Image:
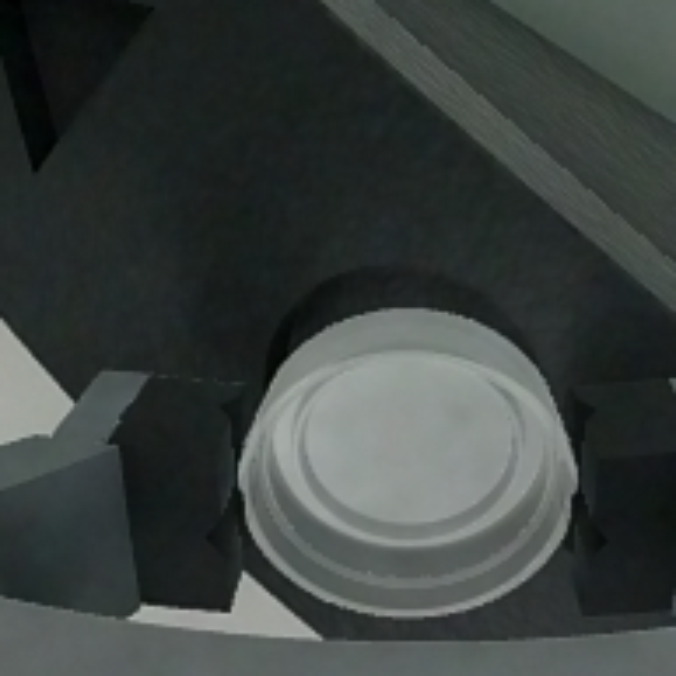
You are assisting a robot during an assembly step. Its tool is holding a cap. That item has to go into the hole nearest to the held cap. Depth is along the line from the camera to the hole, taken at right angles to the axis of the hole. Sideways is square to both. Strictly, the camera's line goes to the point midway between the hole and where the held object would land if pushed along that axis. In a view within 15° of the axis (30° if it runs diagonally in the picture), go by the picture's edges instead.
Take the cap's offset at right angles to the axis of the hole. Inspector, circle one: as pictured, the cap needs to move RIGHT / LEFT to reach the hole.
Left

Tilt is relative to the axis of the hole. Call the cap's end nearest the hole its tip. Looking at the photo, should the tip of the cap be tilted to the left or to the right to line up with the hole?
To the right.

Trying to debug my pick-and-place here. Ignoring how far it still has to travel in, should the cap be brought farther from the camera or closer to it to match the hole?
Closer

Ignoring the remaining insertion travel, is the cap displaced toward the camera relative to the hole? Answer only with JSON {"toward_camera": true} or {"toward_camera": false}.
{"toward_camera": false}
